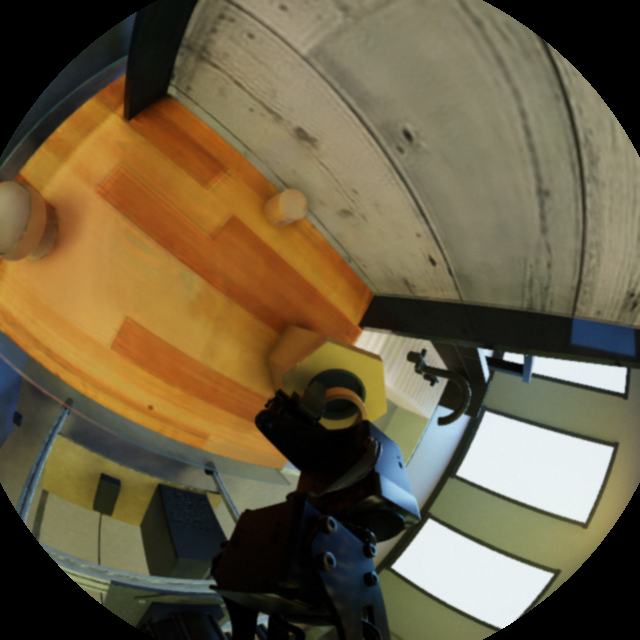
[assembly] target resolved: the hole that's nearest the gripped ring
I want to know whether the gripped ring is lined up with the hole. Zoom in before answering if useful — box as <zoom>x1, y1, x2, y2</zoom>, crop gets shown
<zoom>290, 340, 420, 470</zoom>
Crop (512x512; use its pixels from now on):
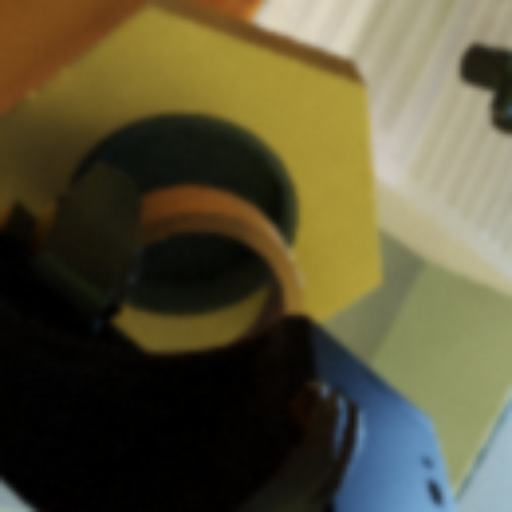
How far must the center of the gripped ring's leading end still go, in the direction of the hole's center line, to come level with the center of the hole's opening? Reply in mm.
10 mm
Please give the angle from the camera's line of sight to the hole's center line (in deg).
29°
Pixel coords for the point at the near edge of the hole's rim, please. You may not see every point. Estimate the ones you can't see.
(179, 123)
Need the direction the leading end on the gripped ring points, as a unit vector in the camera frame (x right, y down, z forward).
[-0.03, -0.04, 1.00]
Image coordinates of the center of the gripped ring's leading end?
(185, 283)
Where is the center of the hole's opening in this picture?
(181, 220)
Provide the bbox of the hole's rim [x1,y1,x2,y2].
[75, 124, 287, 307]
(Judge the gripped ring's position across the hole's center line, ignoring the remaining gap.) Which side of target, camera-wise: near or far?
Far.
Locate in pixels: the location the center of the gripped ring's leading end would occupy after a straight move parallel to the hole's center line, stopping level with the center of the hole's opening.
(185, 258)
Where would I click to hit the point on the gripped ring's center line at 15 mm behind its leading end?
(193, 315)
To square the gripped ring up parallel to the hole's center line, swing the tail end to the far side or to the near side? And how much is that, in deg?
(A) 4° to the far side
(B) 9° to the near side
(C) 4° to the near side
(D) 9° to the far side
D
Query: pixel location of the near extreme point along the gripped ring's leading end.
(182, 185)
